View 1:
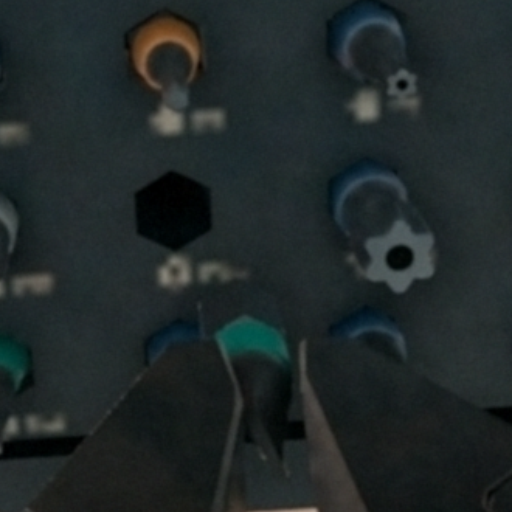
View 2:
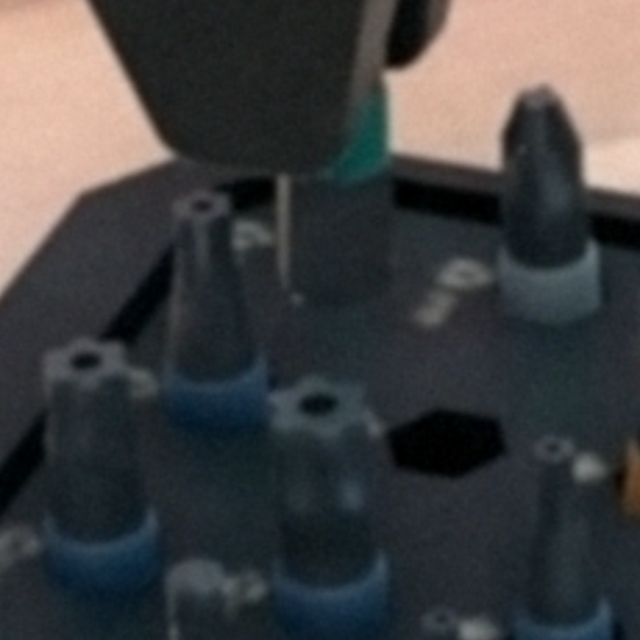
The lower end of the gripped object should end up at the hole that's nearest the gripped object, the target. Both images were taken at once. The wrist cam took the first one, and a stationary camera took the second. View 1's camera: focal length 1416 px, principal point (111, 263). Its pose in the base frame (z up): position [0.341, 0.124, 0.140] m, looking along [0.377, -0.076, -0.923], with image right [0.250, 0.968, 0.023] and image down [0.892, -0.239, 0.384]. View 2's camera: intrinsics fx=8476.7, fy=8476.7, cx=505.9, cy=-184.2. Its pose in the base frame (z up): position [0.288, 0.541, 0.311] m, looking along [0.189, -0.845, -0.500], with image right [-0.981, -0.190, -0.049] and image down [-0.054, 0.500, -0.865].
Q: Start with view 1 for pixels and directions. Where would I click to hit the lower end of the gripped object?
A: (236, 315)
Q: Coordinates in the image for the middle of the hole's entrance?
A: (173, 211)
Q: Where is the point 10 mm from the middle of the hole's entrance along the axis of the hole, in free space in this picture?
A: (180, 251)
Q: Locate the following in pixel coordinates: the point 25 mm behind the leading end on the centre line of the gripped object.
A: (267, 446)
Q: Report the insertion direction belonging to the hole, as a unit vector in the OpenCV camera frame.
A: [-0.02, -0.38, 0.92]
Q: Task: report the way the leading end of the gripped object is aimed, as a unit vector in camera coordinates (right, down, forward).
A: [0.00, -0.33, 0.95]
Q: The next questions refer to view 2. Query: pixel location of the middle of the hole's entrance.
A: (447, 443)
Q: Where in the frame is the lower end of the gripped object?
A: (335, 284)
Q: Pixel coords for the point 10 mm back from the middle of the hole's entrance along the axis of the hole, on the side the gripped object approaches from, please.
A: (438, 307)
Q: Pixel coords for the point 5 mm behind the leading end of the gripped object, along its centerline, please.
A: (335, 215)
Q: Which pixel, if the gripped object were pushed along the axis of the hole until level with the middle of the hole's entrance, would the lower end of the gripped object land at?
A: (348, 468)
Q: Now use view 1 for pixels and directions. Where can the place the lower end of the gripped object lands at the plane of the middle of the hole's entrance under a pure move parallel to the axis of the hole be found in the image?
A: (221, 255)
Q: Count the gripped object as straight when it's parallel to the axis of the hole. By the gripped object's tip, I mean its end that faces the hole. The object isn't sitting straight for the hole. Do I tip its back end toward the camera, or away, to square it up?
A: Away
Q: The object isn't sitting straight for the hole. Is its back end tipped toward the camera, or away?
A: Toward
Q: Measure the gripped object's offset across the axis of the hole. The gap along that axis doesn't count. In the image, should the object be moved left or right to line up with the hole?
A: Left
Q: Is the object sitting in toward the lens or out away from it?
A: out
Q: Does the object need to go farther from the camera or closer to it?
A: Closer to the camera, by 5.4 mm.
